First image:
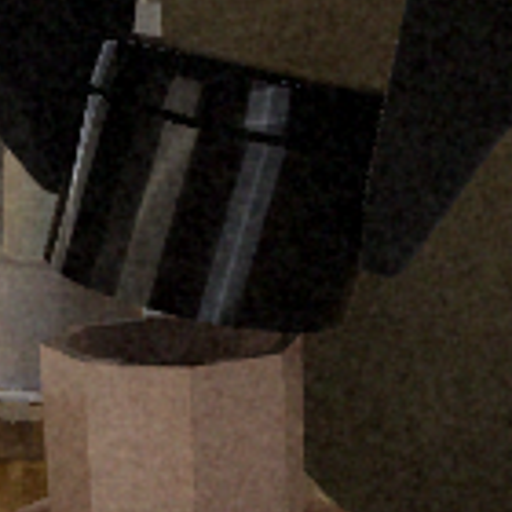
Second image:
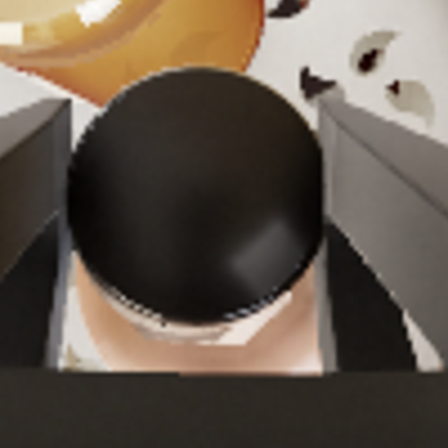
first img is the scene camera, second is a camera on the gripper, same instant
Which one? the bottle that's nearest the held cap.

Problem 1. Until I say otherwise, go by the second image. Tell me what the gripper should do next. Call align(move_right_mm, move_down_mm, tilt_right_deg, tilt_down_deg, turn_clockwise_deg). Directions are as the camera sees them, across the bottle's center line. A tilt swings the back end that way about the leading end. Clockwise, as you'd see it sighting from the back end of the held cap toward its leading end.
align(-1.4, 3.8, -13, 0, 0)
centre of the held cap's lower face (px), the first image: (196, 284)
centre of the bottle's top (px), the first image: (171, 337)
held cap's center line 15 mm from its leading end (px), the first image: (233, 111)
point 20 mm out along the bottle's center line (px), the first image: (168, 94)
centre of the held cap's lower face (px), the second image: (189, 218)
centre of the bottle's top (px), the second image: (184, 254)
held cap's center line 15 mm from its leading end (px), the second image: (188, 202)
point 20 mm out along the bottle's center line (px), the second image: (139, 239)
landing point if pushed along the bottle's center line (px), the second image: (196, 222)
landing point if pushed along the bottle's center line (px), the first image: (197, 328)
